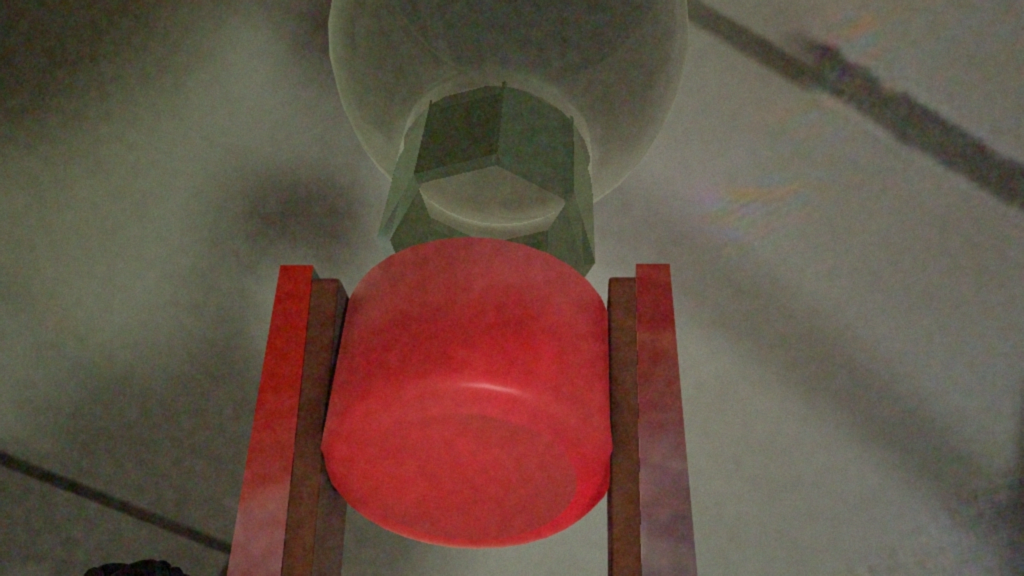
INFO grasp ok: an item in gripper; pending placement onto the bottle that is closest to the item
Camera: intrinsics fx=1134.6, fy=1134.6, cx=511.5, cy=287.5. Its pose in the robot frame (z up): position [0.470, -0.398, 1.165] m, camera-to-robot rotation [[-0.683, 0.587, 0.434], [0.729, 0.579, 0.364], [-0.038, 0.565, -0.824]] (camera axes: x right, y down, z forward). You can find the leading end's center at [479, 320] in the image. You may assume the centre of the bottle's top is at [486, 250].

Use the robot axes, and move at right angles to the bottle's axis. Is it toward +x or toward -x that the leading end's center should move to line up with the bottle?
-x
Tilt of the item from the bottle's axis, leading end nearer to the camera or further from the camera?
Nearer
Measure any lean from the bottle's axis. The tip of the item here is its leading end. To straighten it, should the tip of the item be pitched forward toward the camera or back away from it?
The tip should be pitched back away from the camera.
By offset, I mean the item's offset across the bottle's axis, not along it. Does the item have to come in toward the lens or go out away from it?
in
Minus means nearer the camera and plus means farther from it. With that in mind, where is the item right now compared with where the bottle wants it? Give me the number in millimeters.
+7.4 mm
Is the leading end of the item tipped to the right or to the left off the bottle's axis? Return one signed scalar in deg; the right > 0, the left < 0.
-1
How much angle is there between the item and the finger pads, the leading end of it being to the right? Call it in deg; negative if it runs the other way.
0
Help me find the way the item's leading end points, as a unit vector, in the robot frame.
[-0.15, -0.14, -0.98]
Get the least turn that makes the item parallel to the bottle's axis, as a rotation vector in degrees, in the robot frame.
[8, -9, 0]
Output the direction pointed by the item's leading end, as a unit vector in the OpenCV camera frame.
[0.04, -0.72, 0.69]
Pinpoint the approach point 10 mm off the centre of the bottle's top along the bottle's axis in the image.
[481, 298]
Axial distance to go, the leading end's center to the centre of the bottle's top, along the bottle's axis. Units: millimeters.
4.2 mm
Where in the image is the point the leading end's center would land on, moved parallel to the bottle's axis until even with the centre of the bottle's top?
[481, 300]
